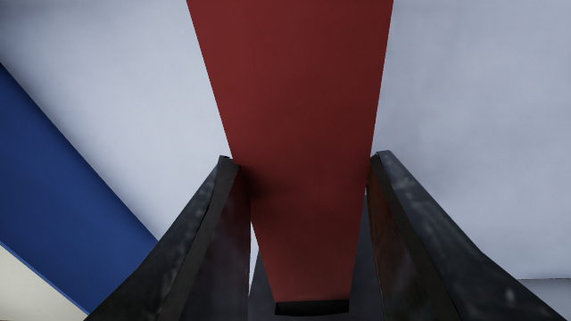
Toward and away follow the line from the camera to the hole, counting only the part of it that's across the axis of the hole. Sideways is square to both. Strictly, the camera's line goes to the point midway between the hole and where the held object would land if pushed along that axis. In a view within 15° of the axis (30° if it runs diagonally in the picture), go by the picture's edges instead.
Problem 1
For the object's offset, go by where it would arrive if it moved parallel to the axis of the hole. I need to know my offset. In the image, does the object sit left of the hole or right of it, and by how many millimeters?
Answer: Right of it, 2.2 mm
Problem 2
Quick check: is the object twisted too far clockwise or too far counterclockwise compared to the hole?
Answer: counterclockwise
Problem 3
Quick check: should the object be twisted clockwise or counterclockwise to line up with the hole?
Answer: clockwise
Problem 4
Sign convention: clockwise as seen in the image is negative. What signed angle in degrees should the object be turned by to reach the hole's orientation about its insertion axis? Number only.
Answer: -6
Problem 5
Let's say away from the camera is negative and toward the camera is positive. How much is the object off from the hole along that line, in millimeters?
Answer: +0.9 mm
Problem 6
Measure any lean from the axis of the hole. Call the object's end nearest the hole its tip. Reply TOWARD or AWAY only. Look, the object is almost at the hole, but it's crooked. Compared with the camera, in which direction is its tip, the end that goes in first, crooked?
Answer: AWAY
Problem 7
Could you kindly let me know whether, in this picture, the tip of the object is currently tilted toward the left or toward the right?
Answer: The tip is tilted toward the left.
